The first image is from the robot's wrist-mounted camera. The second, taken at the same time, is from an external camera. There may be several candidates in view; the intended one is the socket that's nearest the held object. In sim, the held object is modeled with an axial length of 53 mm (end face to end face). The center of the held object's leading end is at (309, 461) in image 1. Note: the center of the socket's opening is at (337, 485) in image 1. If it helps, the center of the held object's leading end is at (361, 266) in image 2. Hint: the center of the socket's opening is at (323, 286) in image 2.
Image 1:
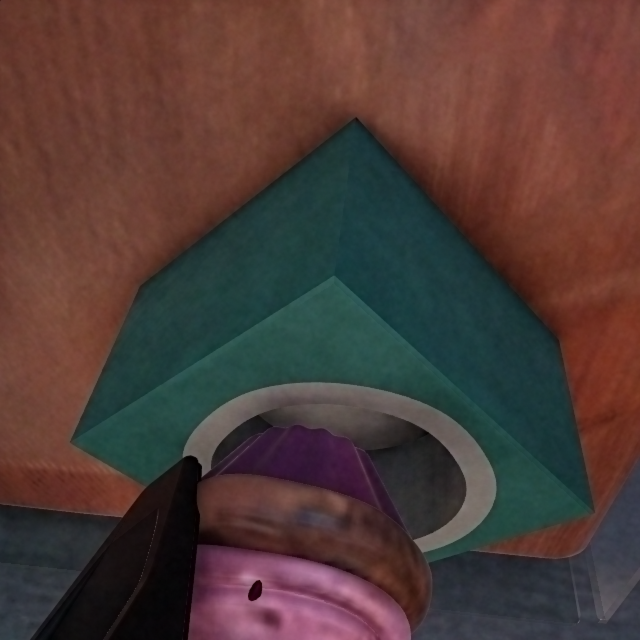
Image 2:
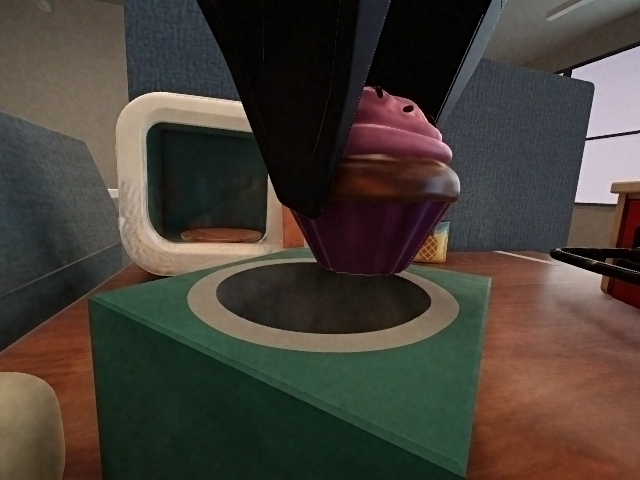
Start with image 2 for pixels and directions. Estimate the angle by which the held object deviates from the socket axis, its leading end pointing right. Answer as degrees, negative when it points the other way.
+1

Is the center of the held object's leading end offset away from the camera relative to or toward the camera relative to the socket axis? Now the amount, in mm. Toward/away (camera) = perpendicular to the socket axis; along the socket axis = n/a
11 mm away

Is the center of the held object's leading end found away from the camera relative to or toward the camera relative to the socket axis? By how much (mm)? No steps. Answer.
11 mm away

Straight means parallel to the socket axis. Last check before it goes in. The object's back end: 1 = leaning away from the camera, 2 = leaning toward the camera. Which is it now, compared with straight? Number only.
1

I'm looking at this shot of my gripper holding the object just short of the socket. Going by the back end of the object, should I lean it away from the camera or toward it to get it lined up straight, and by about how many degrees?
Toward the camera, 3°

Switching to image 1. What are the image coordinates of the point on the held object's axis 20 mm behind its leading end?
(291, 551)

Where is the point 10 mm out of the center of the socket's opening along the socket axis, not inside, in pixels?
(333, 525)

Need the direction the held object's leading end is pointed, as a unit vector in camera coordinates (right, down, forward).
[0.16, -0.69, 0.71]

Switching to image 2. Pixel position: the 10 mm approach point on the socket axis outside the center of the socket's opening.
(325, 251)

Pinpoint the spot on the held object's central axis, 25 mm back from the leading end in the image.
(365, 185)

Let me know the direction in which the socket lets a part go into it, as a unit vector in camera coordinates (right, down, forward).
[-0.04, 0.99, 0.16]

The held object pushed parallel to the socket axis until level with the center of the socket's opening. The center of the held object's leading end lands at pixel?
(361, 278)

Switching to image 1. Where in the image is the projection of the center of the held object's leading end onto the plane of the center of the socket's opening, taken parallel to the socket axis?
(311, 446)

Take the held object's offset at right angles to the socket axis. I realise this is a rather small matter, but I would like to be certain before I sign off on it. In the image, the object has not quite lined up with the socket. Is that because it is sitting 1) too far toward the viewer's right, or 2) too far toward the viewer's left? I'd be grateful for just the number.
2
